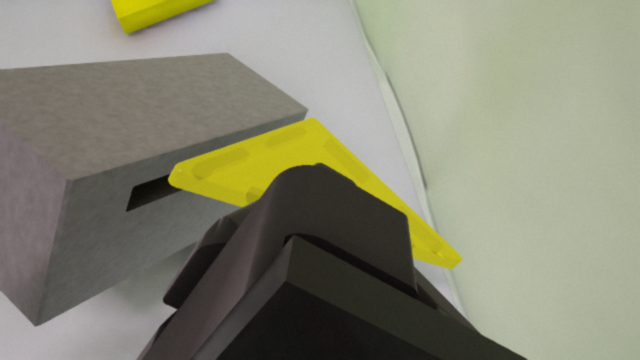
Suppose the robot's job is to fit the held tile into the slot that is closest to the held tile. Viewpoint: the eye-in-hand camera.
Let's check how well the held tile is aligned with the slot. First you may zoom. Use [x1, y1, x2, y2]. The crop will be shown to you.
[70, 0, 400, 330]
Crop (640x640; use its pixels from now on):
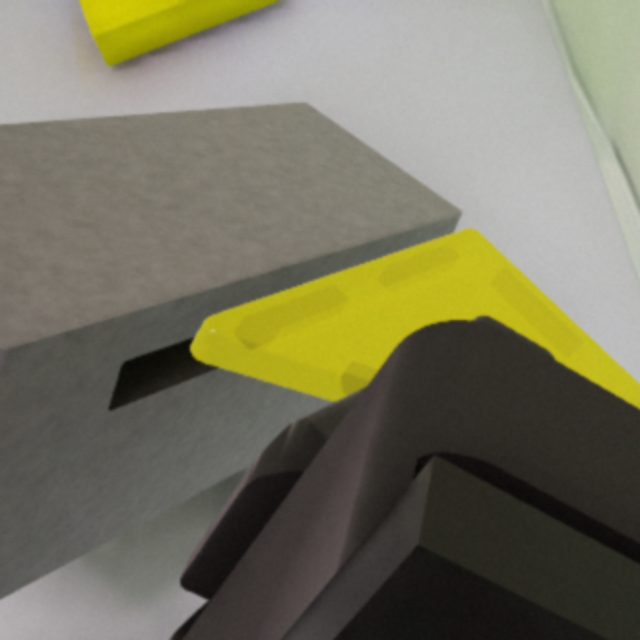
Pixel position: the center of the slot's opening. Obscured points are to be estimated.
(285, 323)
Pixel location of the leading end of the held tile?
(356, 274)
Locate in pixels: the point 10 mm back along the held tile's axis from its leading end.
(400, 318)
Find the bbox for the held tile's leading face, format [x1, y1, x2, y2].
[182, 224, 472, 347]
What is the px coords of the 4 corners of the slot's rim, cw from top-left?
(122, 362), (411, 261), (394, 298), (107, 412)
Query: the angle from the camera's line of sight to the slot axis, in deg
64.7°
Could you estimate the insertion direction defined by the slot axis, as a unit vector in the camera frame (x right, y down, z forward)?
[-0.78, -0.57, 0.26]
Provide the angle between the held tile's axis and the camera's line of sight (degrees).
72.0°
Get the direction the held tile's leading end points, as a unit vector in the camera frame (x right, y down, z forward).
[-0.71, -0.69, 0.16]
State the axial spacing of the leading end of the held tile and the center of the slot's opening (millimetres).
13.1 mm
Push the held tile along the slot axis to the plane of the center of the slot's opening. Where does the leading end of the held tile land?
(295, 228)
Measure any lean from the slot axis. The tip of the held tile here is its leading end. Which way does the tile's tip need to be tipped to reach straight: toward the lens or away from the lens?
Away from the lens, by 6.0°.
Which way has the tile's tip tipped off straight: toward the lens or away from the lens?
Toward the lens, by 6.0°.
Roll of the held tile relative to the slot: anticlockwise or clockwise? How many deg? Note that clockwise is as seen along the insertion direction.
clockwise, 0.6°
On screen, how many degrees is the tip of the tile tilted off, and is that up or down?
7.2°, up
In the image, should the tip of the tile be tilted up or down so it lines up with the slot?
down
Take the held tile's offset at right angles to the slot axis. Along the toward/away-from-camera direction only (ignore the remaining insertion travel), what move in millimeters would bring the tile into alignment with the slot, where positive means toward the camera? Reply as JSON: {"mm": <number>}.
{"mm": -18.8}
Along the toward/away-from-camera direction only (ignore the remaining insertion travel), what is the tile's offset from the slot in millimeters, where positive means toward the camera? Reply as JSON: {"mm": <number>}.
{"mm": 18.8}
